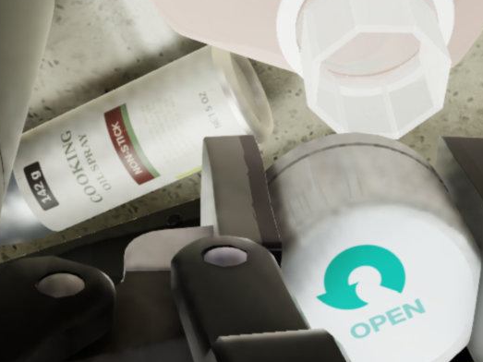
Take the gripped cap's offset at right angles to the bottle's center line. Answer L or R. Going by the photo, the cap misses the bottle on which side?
L
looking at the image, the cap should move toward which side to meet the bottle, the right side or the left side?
the right side
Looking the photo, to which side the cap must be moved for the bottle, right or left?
Right
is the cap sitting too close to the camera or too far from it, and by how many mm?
too far from the camera, 0.9 mm
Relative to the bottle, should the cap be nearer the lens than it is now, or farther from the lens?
Nearer
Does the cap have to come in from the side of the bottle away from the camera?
Yes
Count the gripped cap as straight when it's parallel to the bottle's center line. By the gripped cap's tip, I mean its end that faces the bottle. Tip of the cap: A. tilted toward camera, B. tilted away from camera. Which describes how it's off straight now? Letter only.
B
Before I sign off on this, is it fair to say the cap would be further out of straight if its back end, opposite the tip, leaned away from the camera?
No
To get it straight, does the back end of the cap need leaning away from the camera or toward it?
Away from the camera
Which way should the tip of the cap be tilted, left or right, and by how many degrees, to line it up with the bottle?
Right, 4 degrees
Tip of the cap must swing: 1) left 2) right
2
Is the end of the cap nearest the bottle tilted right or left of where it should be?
left
